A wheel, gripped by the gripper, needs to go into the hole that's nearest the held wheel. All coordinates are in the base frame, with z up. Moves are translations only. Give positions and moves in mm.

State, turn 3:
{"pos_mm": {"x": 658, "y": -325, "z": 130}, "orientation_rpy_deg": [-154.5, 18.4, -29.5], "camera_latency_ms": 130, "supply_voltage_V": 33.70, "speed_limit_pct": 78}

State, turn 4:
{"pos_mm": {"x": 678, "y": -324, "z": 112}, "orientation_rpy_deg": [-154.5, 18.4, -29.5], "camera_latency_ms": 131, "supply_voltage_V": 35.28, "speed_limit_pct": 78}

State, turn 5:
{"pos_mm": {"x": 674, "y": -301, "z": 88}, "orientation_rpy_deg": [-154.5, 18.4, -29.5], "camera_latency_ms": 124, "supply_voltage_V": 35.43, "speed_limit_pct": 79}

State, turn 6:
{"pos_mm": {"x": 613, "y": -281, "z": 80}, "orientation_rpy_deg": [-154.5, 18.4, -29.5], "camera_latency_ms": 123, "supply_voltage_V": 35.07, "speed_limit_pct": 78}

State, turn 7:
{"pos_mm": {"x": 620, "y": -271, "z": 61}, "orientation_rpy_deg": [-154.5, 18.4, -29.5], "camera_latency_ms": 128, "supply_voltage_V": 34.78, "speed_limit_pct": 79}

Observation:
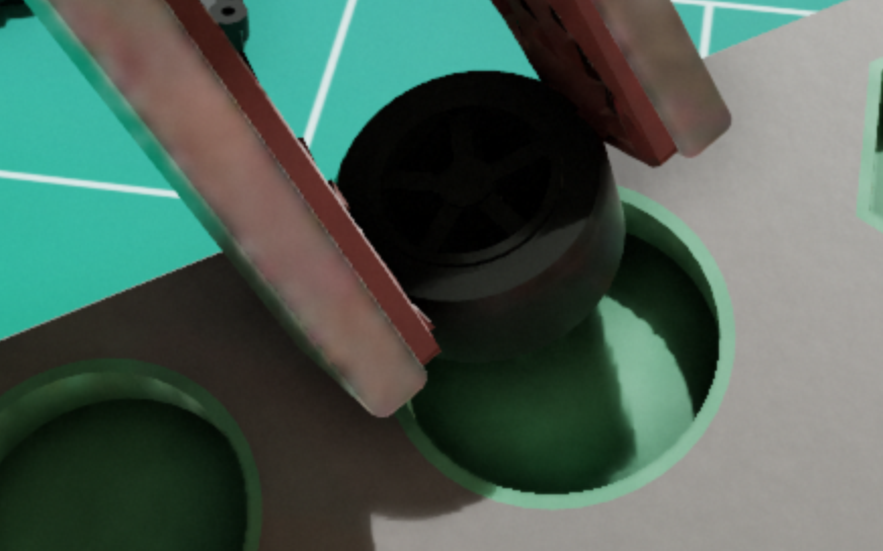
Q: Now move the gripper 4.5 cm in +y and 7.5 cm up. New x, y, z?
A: {"x": 620, "y": -226, "z": 136}
